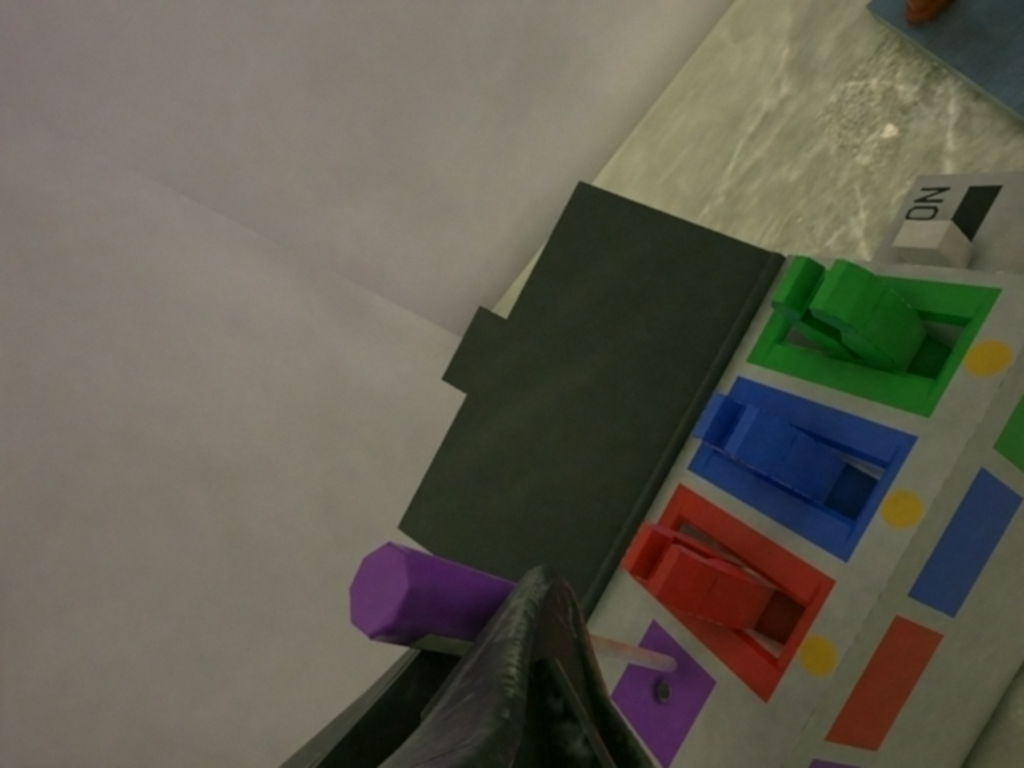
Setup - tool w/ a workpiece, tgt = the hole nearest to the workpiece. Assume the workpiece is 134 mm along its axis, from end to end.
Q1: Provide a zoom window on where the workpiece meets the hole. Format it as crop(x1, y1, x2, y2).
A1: crop(590, 628, 730, 768)
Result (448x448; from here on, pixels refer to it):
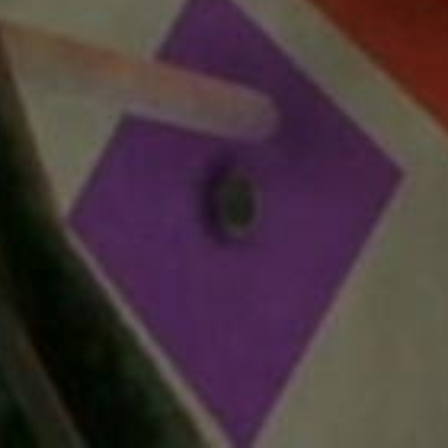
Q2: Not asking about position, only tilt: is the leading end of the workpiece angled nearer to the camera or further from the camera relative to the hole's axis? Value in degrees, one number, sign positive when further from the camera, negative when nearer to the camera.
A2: 16
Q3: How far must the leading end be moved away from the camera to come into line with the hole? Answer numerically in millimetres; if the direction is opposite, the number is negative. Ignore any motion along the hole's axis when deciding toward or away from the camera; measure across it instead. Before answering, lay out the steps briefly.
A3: Leading end at (268, 120), hole at (221, 199)
Gap along the axis ≈ 3.2 mm
Pushed straight in, it lands at (288, 125)
Its miss has a component of 59.2 px nearer to the camera
Scale that way ≈ 7.44 px/mm
Offset = 59.2 / 7.44 = 8.0 mm
=> 8.0
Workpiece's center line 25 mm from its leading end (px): (160, 92)
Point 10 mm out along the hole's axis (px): (157, 184)
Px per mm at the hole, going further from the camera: 7.3
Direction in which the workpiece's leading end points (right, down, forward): [0.60, 0.43, 0.68]
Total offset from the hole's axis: 11.8 mm
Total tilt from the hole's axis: 16°
